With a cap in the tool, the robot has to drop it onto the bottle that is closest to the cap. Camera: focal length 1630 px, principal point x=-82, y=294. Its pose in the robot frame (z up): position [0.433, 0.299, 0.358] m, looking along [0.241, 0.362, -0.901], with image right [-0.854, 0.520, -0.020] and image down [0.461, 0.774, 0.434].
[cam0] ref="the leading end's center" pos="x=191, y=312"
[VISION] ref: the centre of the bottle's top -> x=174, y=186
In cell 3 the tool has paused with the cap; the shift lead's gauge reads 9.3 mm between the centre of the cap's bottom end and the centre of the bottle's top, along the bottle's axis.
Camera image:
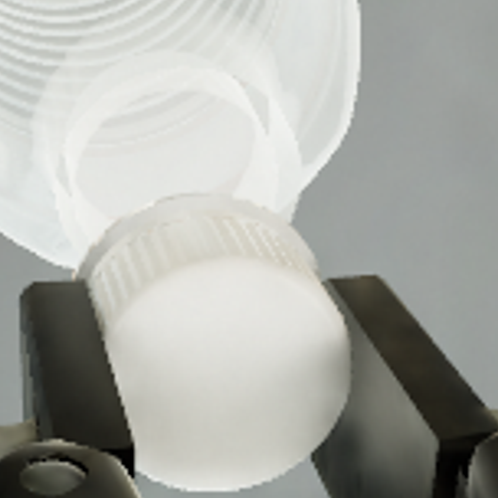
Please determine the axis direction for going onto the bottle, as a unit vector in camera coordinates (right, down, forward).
[0.02, -0.43, 0.90]
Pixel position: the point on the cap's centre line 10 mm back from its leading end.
x=211, y=353
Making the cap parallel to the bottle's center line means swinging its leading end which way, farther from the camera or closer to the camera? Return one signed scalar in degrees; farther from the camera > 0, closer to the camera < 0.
-1
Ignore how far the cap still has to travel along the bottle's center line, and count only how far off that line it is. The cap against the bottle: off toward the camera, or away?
away
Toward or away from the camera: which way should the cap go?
Toward the camera
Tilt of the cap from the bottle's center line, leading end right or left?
left
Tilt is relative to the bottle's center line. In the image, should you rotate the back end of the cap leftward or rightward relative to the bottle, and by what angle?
Leftward, 4°
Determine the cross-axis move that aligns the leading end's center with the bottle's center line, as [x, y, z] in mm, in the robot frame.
[-4.2, -9.6, 0.0]
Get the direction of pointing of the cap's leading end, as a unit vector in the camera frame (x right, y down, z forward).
[-0.04, -0.40, 0.91]
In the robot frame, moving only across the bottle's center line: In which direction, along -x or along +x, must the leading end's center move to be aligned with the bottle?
-x
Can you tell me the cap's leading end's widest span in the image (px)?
263
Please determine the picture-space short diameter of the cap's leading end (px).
231
